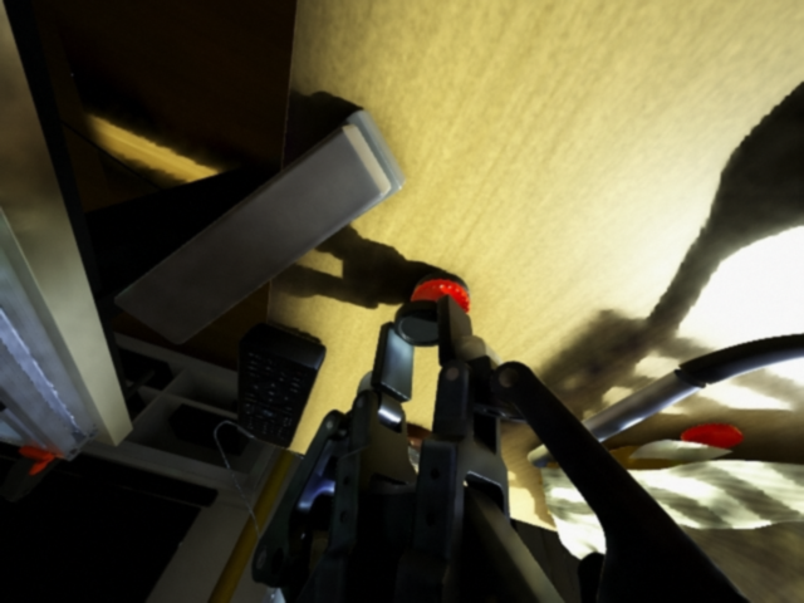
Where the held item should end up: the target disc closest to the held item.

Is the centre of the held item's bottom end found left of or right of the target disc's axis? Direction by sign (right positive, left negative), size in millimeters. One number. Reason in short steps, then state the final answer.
Leading end at (424, 320), target disc at (439, 309)
Gap along the axis ≈ 6.0 mm
Pushed straight on, it lands at (424, 312)
Its miss has a component of 14.5 px left
Scale that way ≈ 1.83 px/mm
Offset = 14.5 / 1.83 = 7.9 mm
Answer: -7.9
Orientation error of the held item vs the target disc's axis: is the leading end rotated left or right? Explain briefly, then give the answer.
Leading end at (424, 320)
10 mm back along its center line: (423, 335)
If it were straight, that would be at (422, 333)
The difference has a component of 1.2 px right
At about 1.98 px/mm, that's 1.2 / 1.98 = 0.6 mm
Its back end leans asin(0.6 / 10) = 3° that way, so its leading end points left
Answer: Left
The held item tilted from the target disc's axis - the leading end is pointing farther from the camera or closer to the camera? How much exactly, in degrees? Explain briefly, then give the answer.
If it were straight, the held item would be seen about 42° from end-on
It's seen about 50° from end-on
Its back end leans 50 - 42 = 8° farther from the camera, so its leading end points closer to the camera
Answer: 8° closer
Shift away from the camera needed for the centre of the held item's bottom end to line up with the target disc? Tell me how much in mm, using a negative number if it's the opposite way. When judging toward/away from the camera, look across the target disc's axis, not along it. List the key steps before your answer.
Leading end at (424, 320), target disc at (439, 309)
Gap along the axis ≈ 6.0 mm
Pushed straight on, it lands at (424, 312)
Its miss has a component of 4.5 px farther from the camera
Scale that way ≈ 1.4 px/mm
Offset = 4.5 / 1.4 = 3.2 mm
Answer: -3.2
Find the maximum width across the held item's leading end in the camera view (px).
60
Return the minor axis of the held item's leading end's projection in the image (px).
39
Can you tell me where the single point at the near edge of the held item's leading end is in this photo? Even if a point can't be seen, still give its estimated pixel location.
(424, 299)
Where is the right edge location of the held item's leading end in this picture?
(454, 320)
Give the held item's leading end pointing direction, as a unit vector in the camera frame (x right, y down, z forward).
[0.07, -0.71, 0.70]
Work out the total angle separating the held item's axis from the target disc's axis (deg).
9
